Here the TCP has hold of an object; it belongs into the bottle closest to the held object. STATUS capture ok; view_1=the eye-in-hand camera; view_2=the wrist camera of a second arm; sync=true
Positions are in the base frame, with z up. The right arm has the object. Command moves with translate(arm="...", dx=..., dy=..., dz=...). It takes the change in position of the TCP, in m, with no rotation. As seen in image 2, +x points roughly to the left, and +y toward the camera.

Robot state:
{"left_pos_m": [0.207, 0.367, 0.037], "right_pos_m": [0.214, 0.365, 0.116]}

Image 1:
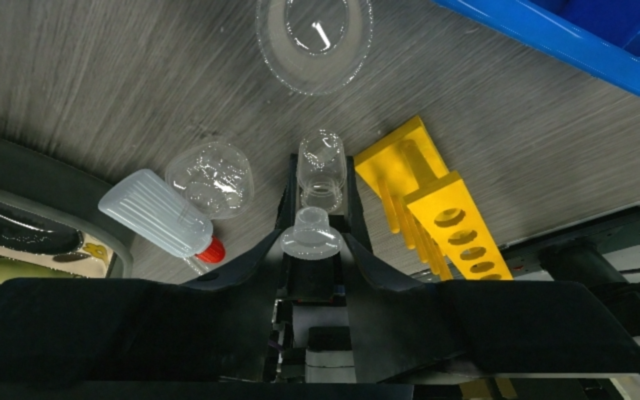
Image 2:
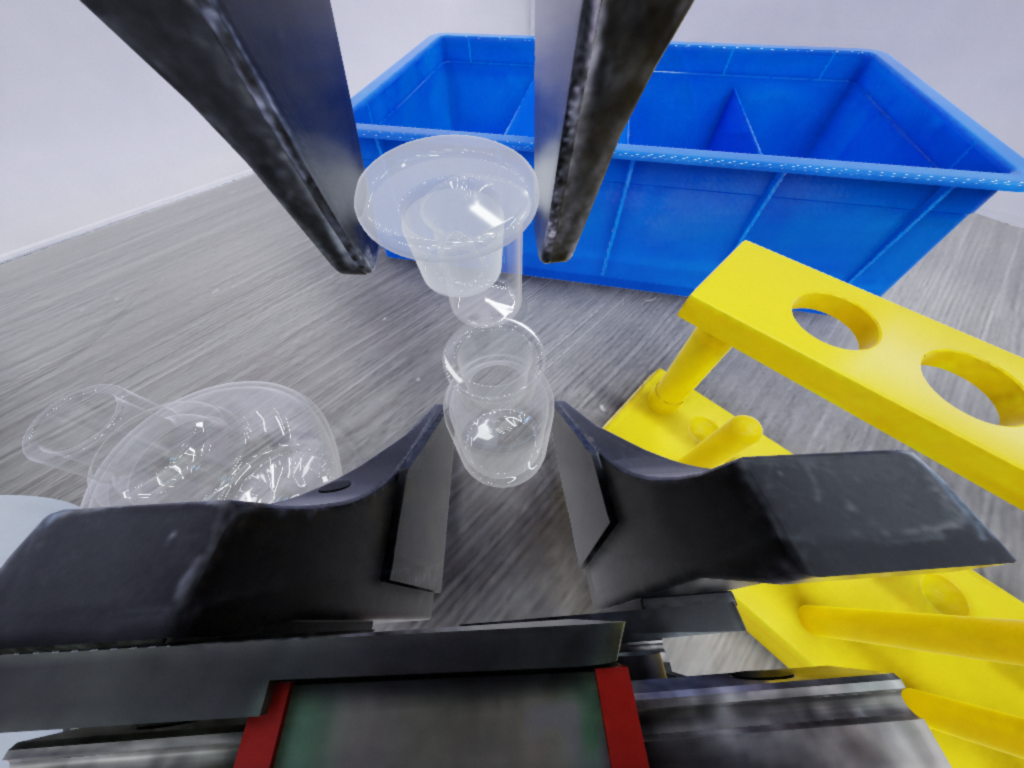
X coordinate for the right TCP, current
0.214
